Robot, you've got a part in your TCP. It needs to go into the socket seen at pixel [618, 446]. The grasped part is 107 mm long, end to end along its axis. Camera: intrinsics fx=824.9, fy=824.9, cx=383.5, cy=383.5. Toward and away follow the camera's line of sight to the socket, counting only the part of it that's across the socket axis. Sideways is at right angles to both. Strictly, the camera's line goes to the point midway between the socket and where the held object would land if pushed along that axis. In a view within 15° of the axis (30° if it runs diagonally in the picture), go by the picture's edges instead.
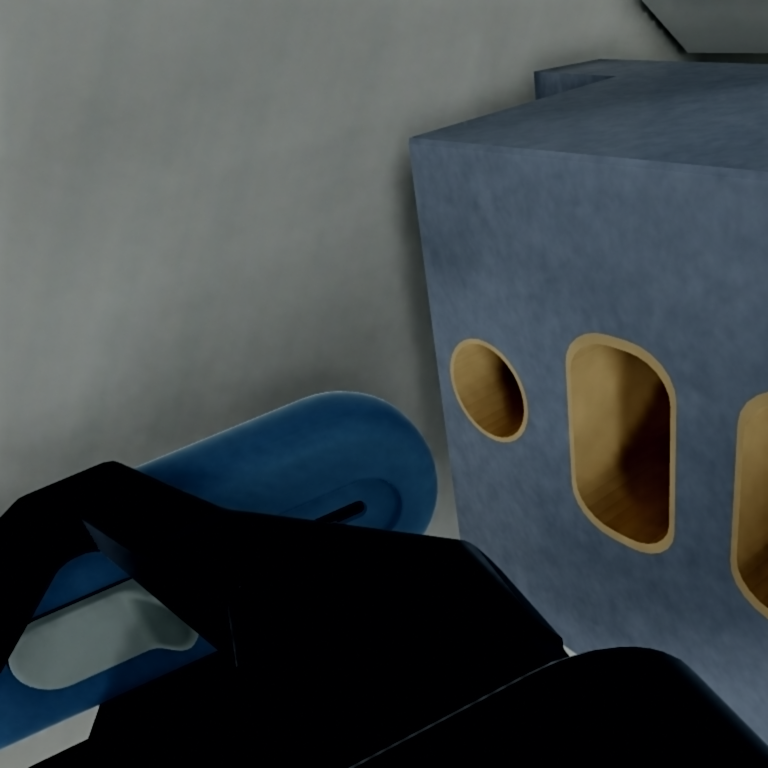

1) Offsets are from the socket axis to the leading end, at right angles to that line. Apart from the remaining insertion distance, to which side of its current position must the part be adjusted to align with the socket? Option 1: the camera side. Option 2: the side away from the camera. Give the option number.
1

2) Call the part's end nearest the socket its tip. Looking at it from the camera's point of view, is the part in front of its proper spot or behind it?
behind

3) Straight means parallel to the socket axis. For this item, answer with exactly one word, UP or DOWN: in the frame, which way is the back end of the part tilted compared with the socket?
UP

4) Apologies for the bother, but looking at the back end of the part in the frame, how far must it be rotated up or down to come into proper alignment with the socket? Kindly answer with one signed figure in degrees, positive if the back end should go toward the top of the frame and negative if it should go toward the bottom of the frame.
-6°

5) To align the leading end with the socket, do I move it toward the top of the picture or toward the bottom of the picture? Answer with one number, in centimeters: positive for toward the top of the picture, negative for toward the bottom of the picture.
-1.41

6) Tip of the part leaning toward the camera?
Yes

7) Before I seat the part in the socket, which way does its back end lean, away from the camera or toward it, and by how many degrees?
Away from the camera, by 18 degrees.

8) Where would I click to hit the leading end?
(429, 452)

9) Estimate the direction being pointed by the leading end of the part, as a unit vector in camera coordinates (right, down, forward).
[0.91, -0.37, 0.18]

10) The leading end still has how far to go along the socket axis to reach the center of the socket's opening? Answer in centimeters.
3.03 cm

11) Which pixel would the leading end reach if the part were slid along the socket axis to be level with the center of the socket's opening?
(566, 378)
